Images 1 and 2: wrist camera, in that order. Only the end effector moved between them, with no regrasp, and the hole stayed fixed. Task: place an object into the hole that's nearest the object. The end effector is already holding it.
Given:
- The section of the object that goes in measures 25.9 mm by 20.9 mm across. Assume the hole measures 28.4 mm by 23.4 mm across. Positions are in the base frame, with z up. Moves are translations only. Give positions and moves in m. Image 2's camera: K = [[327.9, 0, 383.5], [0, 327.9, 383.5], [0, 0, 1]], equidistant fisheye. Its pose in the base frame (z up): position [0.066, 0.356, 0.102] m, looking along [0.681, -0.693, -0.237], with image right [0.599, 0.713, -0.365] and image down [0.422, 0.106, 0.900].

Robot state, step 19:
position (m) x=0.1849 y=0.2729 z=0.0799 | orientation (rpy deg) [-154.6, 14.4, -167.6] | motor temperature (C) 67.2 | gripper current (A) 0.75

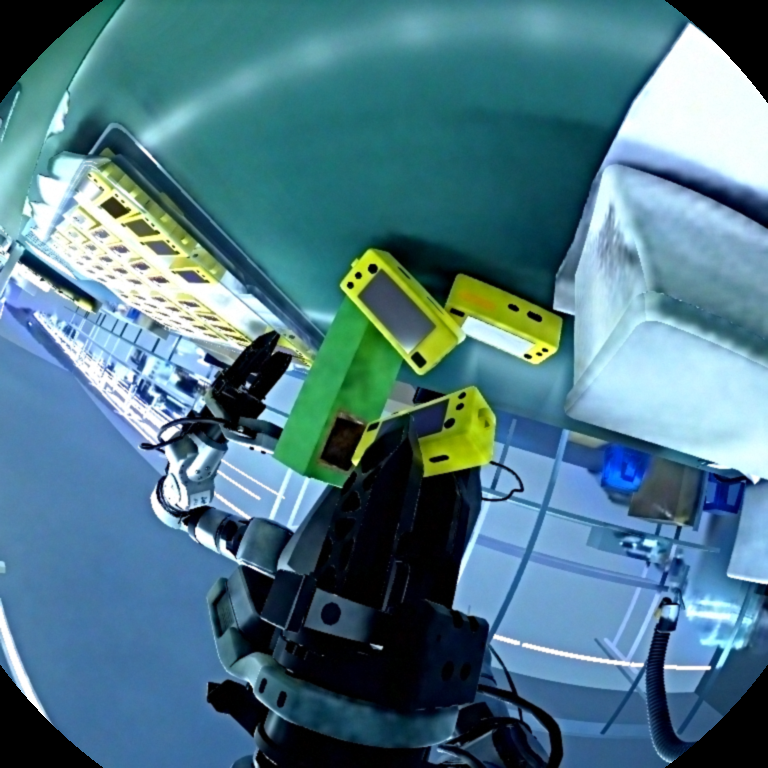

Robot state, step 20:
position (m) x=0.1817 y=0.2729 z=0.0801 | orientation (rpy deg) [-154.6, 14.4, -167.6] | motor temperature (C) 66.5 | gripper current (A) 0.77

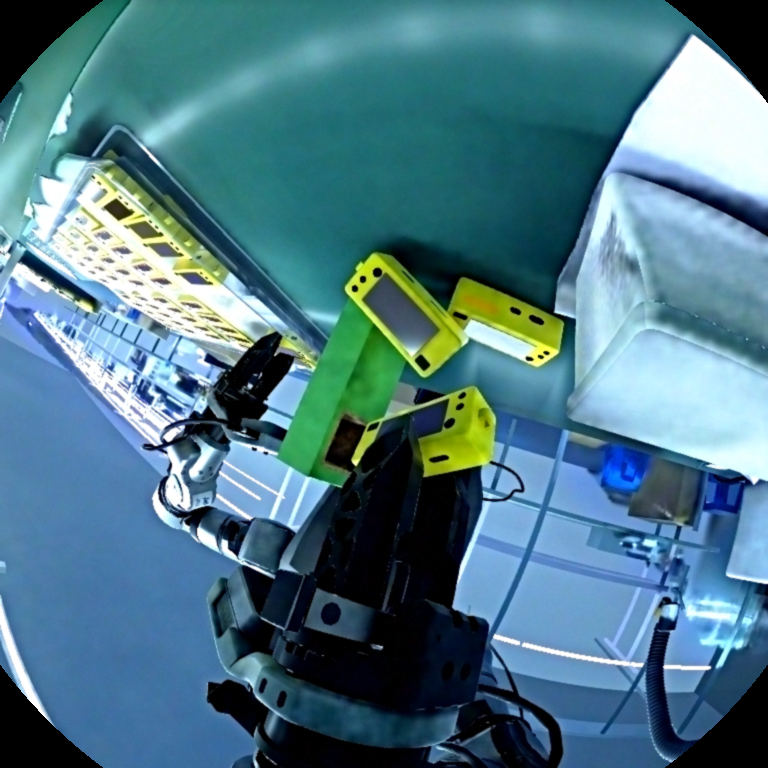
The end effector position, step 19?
x=0.1849 y=0.2729 z=0.0799
